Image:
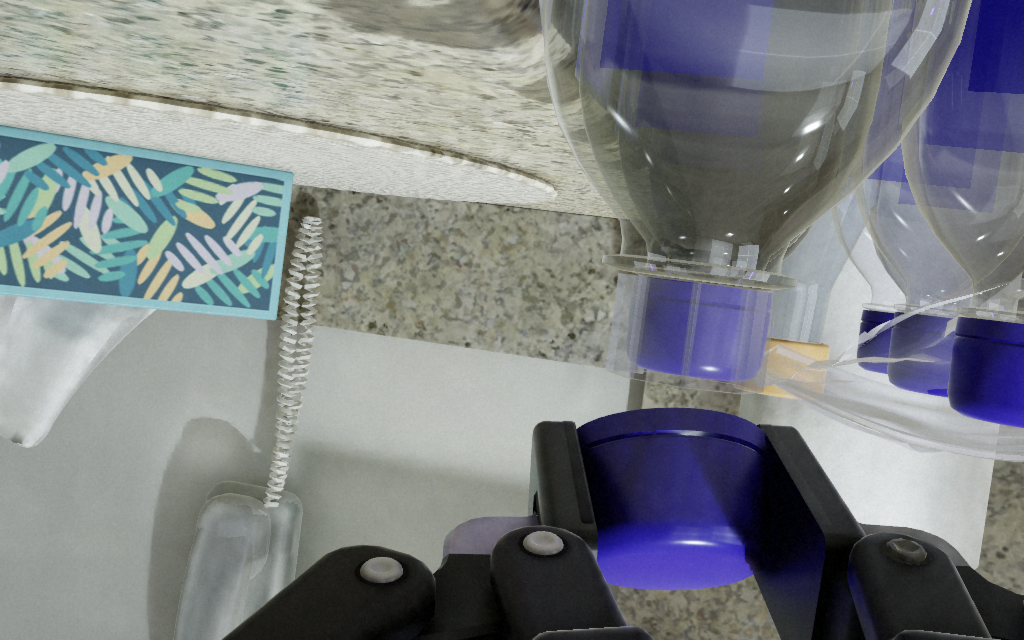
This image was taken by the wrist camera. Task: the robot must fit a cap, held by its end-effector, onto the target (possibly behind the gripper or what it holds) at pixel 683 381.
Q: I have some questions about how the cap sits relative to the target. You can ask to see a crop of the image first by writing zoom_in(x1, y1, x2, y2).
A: zoom_in(480, 330, 780, 630)
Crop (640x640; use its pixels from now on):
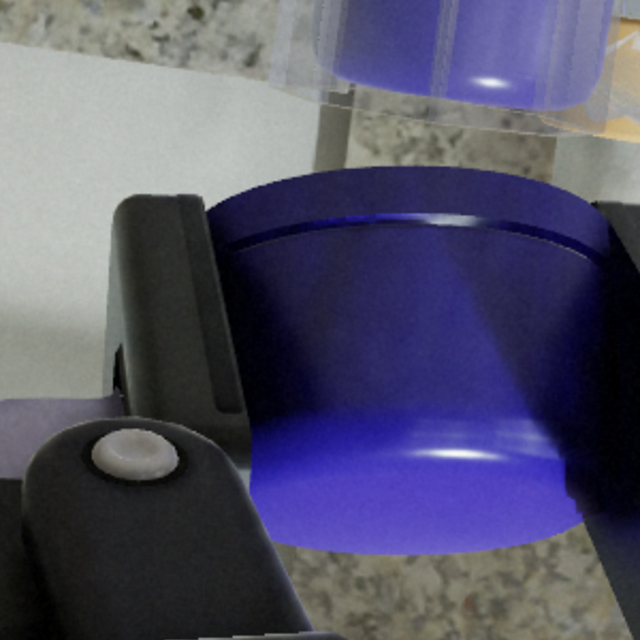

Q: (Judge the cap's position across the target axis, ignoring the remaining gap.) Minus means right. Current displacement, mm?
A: 1.5 mm

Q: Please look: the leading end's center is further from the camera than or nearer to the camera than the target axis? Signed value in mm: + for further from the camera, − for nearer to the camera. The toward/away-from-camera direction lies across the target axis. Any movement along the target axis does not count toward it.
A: -9.3

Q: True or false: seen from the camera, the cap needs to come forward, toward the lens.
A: False

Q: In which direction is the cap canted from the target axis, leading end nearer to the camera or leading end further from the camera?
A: Further

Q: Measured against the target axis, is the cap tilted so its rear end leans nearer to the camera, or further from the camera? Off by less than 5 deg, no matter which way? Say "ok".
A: Nearer

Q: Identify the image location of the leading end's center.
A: (394, 243)

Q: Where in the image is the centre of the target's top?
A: (434, 109)

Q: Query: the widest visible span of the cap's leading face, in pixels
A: 424

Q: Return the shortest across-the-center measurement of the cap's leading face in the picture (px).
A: 145

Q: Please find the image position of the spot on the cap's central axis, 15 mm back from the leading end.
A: (403, 445)

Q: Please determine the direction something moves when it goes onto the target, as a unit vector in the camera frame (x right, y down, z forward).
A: [0.13, -0.99, -0.04]

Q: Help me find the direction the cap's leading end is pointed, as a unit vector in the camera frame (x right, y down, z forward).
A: [0.02, -0.89, 0.45]

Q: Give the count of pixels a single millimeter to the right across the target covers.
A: 13.2

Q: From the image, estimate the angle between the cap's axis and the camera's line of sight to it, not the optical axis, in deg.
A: 70

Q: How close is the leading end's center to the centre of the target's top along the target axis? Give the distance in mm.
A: 9.4 mm

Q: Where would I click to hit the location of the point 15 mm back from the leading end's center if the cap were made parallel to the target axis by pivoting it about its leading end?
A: (367, 444)

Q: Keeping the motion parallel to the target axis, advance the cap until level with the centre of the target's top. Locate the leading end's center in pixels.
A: (412, 116)
